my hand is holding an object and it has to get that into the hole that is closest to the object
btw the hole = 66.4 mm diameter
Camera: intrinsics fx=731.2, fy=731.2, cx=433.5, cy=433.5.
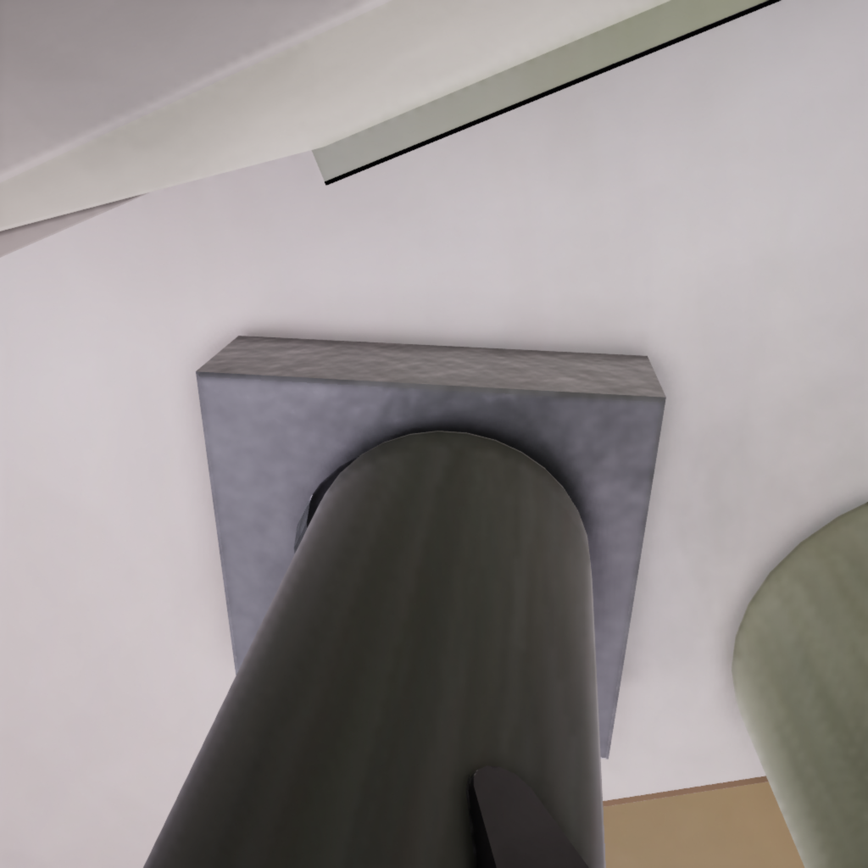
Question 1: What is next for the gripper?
Shift the object 2.8 mm to the left and 7.4 mm further from the camera. Then push it straight in.
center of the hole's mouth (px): [433, 570]
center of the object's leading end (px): [449, 552]
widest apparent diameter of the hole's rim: 286 px
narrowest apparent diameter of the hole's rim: 236 px
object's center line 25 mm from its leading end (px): [435, 623]
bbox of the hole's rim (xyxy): [295, 441, 579, 680]
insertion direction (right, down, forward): [0.12, -0.42, 0.90]
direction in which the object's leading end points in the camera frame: [0.13, -0.40, 0.91]
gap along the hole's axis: 2.4 mm
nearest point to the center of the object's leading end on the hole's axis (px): [432, 576]
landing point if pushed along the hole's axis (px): [450, 546]
